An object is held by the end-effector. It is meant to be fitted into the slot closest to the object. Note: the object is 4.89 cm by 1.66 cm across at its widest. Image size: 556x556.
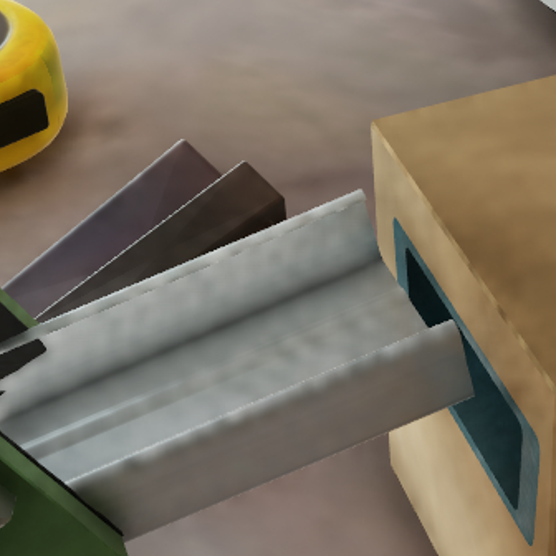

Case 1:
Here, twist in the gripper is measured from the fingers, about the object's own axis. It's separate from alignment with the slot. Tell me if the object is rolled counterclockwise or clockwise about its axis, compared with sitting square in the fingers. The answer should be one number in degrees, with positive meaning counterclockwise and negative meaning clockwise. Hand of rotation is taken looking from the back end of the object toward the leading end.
3
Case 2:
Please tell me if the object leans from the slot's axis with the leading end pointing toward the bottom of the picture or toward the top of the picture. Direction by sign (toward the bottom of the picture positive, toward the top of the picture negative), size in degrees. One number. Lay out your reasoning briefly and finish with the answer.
Leading end at (415, 289)
50 mm back along its center line: (149, 401)
If it were straight, that would be at (137, 361)
The difference has a component of 40.8 px toward the bottom of the picture
At about 5.82 px/mm, that's 40.8 / 5.82 = 7.0 mm
Its back end leans asin(7.0 / 50) = 8° that way, so its leading end points toward the top of the picture
Answer: -8
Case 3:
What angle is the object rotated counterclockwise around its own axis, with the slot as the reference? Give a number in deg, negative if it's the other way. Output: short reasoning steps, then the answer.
Across its leading end, its midline runs from (405, 251) to (425, 325)
Matched to the slot, that would run from (406, 253) to (424, 324)
So it's rolled about 3° counterclockwise
Answer: 3
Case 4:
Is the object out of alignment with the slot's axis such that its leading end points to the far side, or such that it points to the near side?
Near side
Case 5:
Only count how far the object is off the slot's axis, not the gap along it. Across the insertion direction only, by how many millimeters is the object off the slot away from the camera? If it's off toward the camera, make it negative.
-2.5 mm
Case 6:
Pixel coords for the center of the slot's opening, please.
(460, 375)
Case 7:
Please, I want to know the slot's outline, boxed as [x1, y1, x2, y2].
[405, 243, 522, 519]
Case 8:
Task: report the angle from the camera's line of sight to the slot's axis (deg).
74 degrees
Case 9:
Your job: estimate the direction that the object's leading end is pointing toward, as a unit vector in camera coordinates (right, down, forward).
[0.92, -0.39, -0.01]
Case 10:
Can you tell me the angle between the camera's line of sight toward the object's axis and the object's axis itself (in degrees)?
81 degrees
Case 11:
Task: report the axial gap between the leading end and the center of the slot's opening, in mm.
4.5 mm
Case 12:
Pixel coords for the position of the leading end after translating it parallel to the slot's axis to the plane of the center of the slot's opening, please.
(440, 283)
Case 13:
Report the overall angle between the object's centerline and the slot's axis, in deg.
10 degrees
